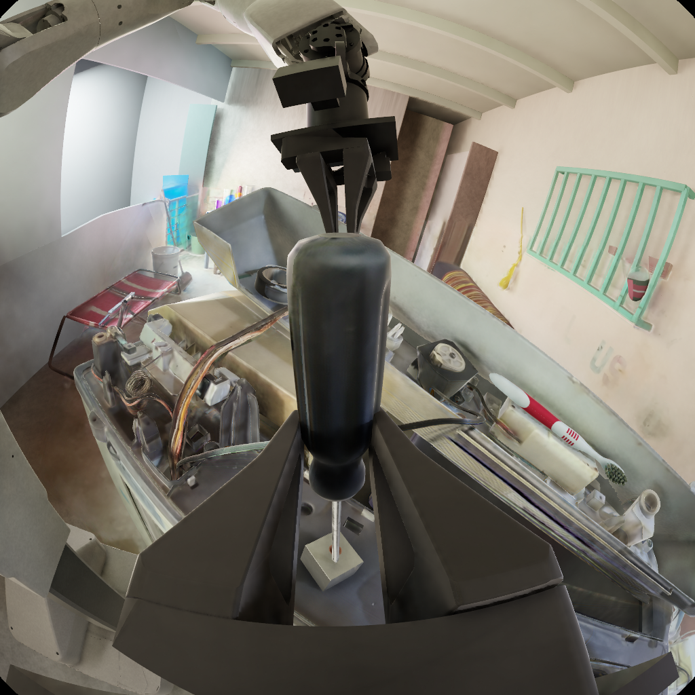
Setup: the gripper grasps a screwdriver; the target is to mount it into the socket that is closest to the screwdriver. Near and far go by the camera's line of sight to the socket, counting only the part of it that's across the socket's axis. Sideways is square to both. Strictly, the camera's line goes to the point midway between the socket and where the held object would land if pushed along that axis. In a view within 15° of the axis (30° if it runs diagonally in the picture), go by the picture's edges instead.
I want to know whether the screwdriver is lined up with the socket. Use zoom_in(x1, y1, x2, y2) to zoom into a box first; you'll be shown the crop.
zoom_in(300, 510, 400, 610)
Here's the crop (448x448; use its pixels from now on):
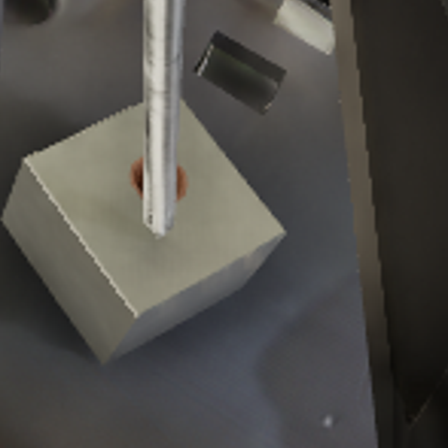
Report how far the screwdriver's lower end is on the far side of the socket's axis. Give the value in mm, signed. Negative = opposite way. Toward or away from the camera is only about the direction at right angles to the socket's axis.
-8.2
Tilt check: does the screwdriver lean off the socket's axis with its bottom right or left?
right
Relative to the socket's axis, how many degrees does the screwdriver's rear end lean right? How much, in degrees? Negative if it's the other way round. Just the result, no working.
-12
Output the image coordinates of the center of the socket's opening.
[158, 179]
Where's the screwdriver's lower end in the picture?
[159, 235]
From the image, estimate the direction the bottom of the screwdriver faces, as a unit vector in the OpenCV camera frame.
[-0.02, 0.86, 0.50]
